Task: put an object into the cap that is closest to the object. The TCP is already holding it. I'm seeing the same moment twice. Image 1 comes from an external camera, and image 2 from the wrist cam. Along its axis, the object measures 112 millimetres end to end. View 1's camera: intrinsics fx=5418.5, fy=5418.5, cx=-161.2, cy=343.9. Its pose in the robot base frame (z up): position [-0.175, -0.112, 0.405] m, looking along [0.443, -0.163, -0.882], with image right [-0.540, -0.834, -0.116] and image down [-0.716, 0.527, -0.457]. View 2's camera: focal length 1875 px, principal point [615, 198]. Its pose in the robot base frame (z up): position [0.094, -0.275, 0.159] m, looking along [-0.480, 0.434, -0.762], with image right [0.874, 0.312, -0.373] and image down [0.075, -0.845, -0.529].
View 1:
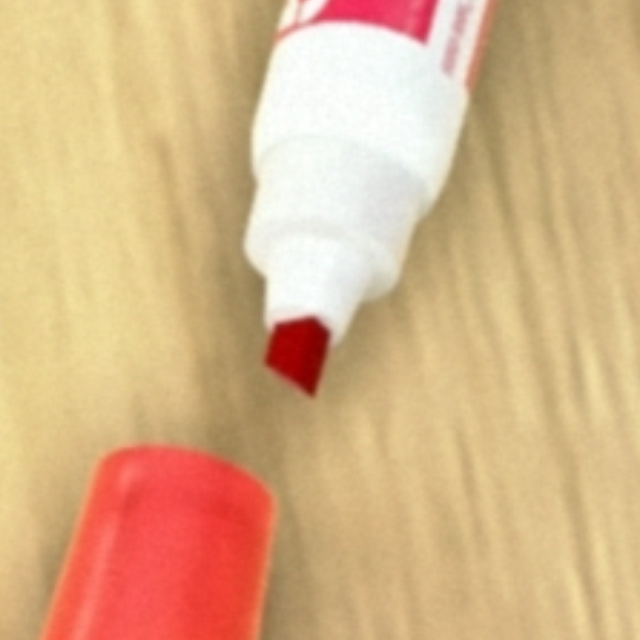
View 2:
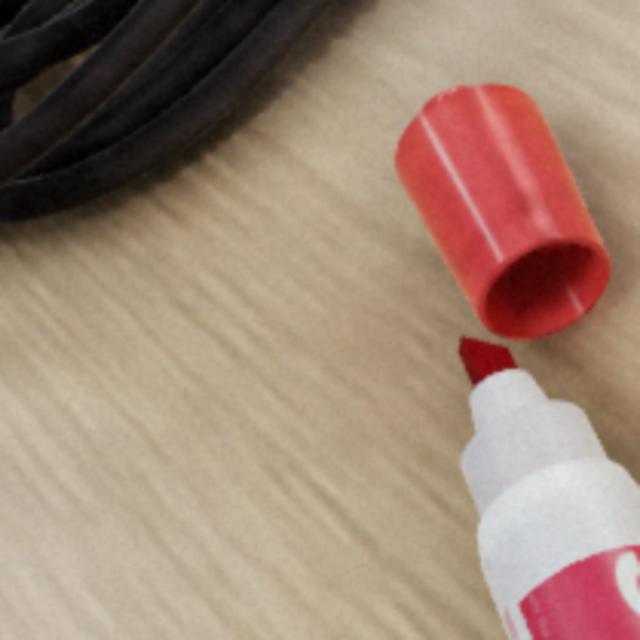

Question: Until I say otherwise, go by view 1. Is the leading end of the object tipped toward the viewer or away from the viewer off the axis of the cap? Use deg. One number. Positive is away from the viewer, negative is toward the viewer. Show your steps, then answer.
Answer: Leading end at [293, 393]
30 mm back along its center line: [374, 87]
If it were straight, that would be at [364, 73]
The difference has a component of 11.5 px away from the viewer
At about 5.88 px/mm, that's 11.5 / 5.88 = 2.0 mm
Its back end leans asin(2.0 / 30) = 4° that way, so its leading end points toward the viewer
Answer: -4
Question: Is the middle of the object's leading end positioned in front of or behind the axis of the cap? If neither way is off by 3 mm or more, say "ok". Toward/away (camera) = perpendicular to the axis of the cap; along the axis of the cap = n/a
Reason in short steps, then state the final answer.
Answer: View 1: leading end at [293, 393], cap at [186, 488]
View 2: leading end at [470, 341], cap at [545, 290]
Let g be the gap along the axis, d the offset away from view 1's camera, and s the offset to the right in view 1
s ≈ 6.7 mm
In view 1 it looks 9.3 mm out along the axis: 0.91 g - 0.41 d = 9.3
In view 2 it looks 1.2 mm out along the axis: 0.78 g + 0.6 d + 0.18 s = 1.2
Solving: g = 6.4 mm, d = -8.4 mm
Answer: in front
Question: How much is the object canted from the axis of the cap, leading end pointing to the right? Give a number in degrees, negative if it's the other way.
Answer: -2
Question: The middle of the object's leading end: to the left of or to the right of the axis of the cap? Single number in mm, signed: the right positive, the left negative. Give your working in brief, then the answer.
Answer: Leading end at [293, 393], cap at [186, 488]
Gap along the axis ≈ 6.4 mm
Pushed straight in, it lands at [277, 464]
Its miss has a component of 84.1 px to the right
Scale that way ≈ 12.48 px/mm
Offset = 84.1 / 12.48 = 6.7 mm
Answer: 6.7
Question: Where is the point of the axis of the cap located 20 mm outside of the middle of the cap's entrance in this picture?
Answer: [235, 273]
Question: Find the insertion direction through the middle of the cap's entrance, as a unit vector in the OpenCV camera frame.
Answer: [-0.23, 0.88, -0.42]
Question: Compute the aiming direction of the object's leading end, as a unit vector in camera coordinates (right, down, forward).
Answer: [-0.26, 0.84, -0.48]
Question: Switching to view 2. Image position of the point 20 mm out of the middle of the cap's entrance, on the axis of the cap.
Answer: [618, 433]
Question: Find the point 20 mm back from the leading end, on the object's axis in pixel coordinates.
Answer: [543, 504]
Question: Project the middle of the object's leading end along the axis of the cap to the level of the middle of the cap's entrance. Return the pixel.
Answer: [450, 296]
